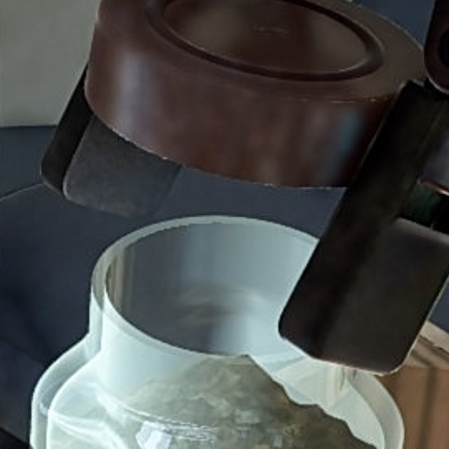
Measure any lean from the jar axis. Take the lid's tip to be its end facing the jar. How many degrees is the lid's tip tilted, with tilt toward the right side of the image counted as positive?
-7°
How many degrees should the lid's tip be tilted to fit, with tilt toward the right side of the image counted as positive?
7°
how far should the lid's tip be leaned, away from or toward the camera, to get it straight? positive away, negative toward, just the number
+8°
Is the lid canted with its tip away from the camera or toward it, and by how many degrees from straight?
Tip toward the camera, 8°
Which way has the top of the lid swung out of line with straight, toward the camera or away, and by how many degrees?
Away from the camera, 8°
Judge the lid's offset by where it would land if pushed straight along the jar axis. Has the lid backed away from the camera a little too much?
No
